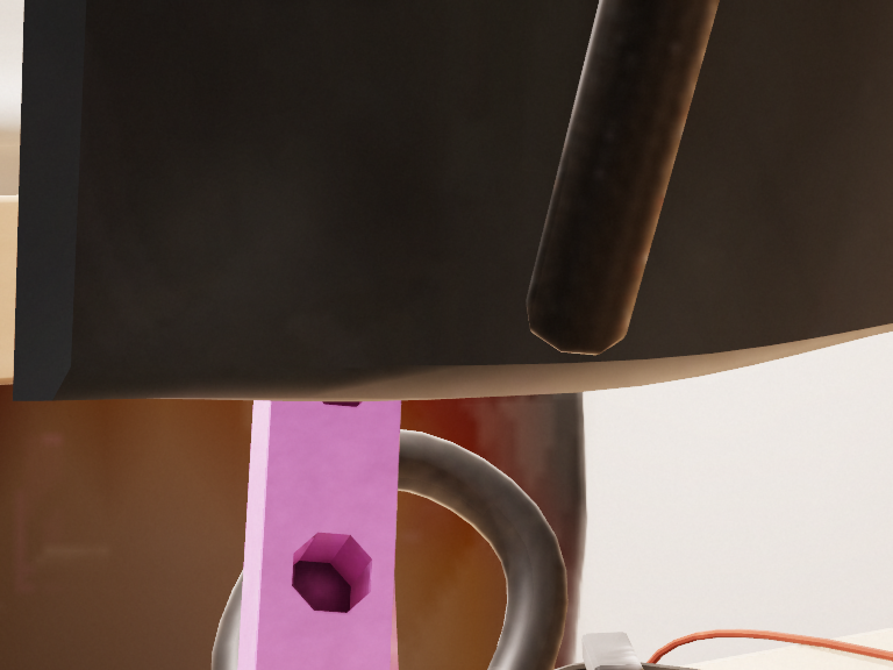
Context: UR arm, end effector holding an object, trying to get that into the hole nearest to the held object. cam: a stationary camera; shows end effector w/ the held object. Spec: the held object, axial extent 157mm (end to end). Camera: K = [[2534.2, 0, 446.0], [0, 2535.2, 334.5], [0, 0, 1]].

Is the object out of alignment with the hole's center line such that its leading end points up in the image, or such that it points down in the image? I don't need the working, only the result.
down
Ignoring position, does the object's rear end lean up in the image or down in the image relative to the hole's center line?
up
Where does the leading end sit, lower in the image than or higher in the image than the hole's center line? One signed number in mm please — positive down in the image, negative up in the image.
0.4
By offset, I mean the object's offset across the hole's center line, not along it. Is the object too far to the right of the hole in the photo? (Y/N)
Y
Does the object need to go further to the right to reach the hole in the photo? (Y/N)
N
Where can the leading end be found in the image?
(573, 327)
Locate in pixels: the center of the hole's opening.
(332, 572)
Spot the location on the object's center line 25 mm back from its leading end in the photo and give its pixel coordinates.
(610, 185)
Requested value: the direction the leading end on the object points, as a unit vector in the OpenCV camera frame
[-0.17, 0.77, 0.61]
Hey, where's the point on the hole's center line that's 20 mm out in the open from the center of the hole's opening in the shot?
(348, 550)
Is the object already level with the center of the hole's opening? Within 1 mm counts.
no
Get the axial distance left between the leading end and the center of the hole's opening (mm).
167.4
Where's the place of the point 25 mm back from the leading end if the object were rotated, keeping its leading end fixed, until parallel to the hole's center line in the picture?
(619, 271)
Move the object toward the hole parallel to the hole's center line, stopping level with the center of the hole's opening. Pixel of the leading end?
(371, 575)
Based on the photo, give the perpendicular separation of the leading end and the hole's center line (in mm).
8.0
